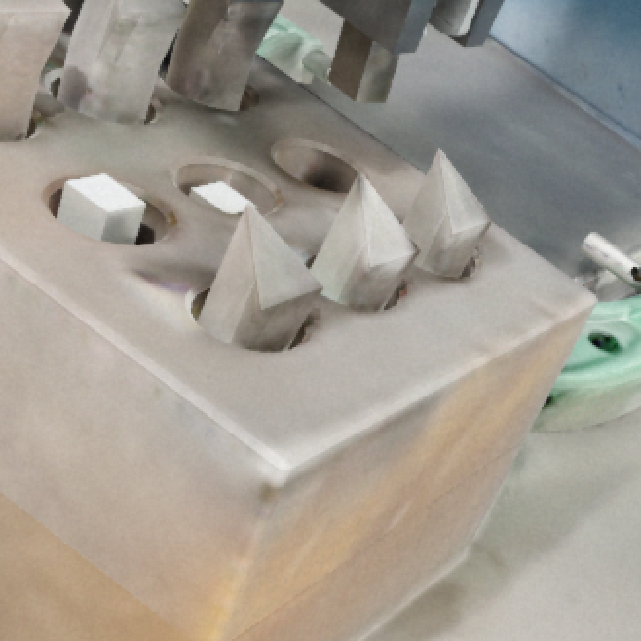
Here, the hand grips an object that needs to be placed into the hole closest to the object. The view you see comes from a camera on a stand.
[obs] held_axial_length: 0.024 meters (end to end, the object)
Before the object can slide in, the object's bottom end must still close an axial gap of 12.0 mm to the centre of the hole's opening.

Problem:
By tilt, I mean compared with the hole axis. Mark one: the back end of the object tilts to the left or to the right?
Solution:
left

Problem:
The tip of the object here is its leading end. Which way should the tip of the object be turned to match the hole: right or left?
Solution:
Left

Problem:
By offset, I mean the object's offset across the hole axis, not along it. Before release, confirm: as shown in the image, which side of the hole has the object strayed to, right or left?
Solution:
Right

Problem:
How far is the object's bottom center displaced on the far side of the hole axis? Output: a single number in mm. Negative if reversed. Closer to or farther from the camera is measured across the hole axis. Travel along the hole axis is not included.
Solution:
1.3

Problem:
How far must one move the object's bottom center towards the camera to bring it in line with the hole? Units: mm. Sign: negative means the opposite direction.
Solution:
1.3
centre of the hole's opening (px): [321, 165]
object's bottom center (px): [359, 91]
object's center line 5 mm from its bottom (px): [369, 58]
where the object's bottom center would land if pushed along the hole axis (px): [332, 165]
